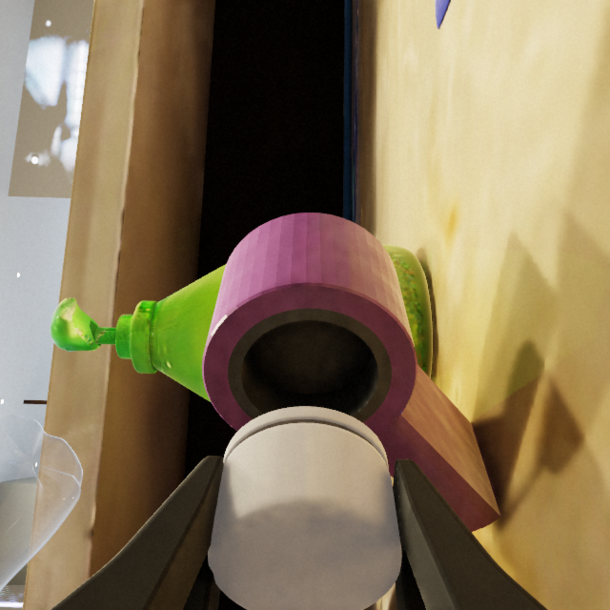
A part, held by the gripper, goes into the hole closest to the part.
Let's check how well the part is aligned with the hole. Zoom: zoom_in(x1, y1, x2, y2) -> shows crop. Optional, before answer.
zoom_in(120, 230, 500, 610)
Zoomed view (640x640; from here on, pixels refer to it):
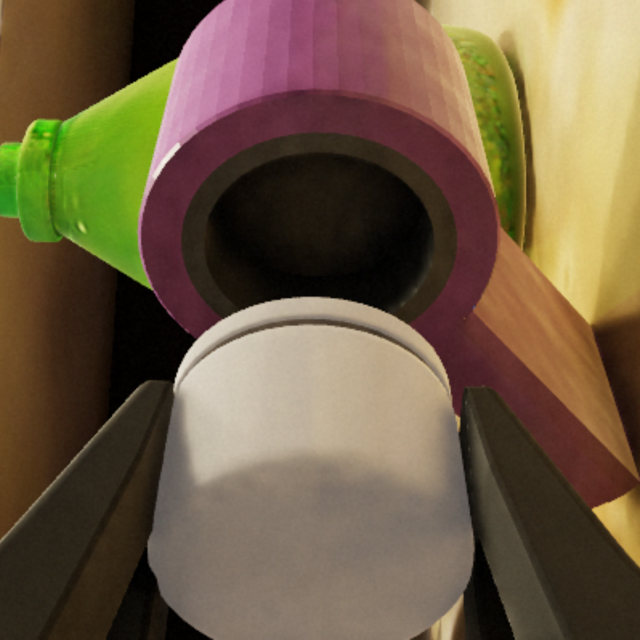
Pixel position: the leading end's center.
(311, 399)
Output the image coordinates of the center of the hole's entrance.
(319, 248)
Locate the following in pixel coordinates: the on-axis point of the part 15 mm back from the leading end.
(310, 514)
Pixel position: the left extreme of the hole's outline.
(203, 248)
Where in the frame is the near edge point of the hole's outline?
(319, 152)
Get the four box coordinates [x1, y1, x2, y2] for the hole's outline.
[204, 152, 434, 334]
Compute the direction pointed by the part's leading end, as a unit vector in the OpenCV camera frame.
[0.01, -0.53, 0.85]
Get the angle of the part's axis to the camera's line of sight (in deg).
46.9
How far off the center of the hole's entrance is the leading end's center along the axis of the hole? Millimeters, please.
30.1 mm
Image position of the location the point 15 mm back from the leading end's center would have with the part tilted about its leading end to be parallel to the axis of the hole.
(310, 514)
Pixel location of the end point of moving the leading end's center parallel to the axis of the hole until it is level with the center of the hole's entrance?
(313, 233)
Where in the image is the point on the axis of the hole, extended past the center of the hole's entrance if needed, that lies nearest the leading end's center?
(318, 416)
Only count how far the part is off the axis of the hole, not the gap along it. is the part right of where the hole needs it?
no
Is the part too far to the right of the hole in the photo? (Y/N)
N
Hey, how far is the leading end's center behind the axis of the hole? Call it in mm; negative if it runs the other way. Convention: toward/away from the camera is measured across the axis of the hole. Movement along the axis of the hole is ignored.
-2.7
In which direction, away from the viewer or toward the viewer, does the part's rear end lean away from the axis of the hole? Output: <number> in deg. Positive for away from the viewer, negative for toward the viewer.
0.2
